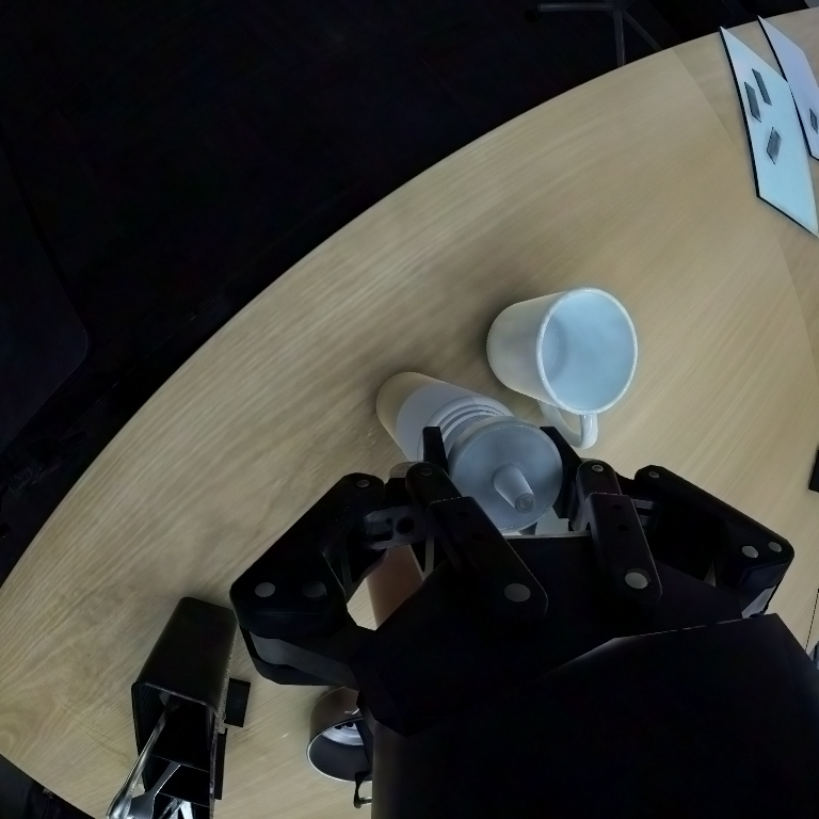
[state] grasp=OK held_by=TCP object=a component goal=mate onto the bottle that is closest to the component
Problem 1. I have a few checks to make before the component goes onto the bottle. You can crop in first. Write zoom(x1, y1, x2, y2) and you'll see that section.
zoom(410, 380, 640, 610)
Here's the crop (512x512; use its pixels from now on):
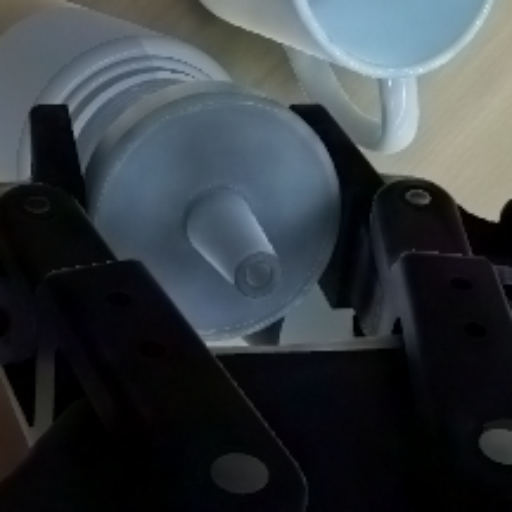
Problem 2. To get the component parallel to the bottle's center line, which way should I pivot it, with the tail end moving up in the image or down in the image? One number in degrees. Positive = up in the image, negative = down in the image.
-2
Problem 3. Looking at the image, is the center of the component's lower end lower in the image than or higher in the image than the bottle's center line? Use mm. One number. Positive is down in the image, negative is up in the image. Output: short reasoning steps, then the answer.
Leading end at (203, 203), bottle at (167, 180)
Gap along the axis ≈ 19.9 mm
Pushed straight on, it lands at (158, 170)
Its miss has a component of 10.2 px up in the image
Scale that way ≈ 5.37 px/mm
Offset = 10.2 / 5.37 = 1.9 mm
So: -1.9
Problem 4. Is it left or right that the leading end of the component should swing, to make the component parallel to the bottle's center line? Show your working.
Leading end at (203, 203)
30 mm back along its center line: (252, 265)
If it were straight, that would be at (295, 270)
The difference has a component of 42.0 px left
At about 6.76 px/mm, that's 42.0 / 6.76 = 6.2 mm
Its tail end leans asin(6.2 / 30) = 12° that way, so its leading end points right
So: Left
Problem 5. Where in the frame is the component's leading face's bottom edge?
(196, 320)
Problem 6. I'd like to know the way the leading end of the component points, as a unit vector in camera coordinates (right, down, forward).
[0.00, -0.12, 0.99]
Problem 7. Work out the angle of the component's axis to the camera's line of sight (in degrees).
20°
